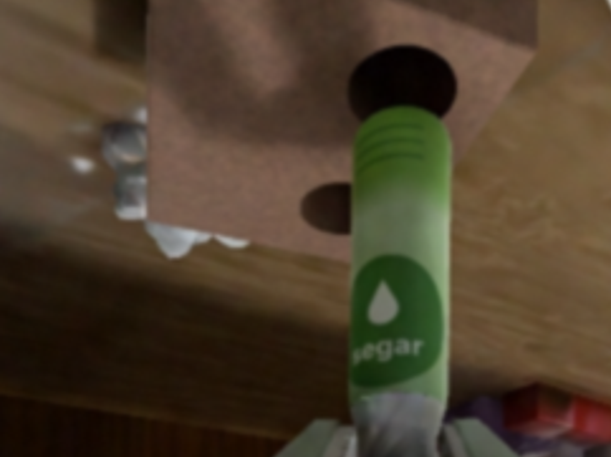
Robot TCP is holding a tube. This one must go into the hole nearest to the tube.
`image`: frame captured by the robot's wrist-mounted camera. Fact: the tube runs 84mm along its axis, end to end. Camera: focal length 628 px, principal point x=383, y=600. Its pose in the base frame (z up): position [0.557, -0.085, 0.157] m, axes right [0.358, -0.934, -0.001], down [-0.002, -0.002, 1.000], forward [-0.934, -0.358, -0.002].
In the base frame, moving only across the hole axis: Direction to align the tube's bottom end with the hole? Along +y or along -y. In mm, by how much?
+y, 1 mm
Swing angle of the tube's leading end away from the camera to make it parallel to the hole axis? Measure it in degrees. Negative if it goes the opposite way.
-0.9
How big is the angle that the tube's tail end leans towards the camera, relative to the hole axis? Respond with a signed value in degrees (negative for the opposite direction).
0.9
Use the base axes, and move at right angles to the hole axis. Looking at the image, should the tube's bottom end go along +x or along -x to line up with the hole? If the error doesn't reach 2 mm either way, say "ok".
+x
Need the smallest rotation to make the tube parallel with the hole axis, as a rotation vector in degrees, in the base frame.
[0, -1, 0]
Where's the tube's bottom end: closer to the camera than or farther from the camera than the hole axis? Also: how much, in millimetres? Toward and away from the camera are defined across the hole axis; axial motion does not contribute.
farther, 3 mm
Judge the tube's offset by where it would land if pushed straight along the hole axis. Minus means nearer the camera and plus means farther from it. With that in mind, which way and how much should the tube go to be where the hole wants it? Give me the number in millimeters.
-3 mm
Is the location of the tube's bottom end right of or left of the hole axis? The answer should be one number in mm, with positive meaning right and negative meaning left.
0
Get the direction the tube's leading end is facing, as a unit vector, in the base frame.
[-0.02, 0.00, -1.00]
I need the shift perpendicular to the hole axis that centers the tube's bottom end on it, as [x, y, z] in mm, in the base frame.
[2.6, 1.1, 0.0]
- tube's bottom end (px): x=401, y=140
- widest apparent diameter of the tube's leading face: 97 px
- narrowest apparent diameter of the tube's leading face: 72 px
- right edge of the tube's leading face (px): x=450, y=139
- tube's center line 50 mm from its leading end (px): x=402, y=394
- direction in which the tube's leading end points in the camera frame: [0.00, -1.00, 0.02]
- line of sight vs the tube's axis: 52.8°
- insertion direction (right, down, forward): [0.00, -1.00, 0.00]
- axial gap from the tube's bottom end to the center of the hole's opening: 7 mm
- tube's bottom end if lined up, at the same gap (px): x=401, y=129
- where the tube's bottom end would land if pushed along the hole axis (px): x=401, y=105
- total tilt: 0.9°
